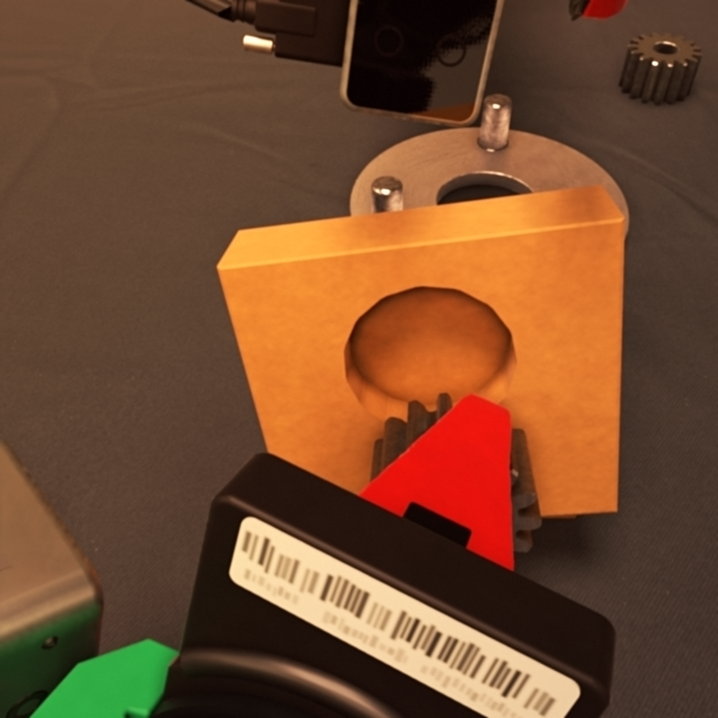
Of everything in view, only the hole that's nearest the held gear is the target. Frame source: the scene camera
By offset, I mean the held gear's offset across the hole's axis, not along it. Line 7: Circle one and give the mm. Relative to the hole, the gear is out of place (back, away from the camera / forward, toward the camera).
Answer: Back, away from the camera, 28 mm
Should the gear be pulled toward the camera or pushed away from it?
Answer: pulled
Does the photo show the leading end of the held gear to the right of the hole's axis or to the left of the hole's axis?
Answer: Right
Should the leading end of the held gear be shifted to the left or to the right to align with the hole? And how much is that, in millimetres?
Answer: Left, 5 mm
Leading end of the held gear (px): (450, 455)
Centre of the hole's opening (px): (429, 364)
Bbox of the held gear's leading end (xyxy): [374, 391, 529, 513]
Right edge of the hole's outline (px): (516, 361)
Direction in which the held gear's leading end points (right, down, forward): [0.09, -0.51, 0.85]
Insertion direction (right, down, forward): [0.08, -0.51, 0.86]
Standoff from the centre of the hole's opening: 2 mm
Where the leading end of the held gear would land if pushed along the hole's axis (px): (450, 451)
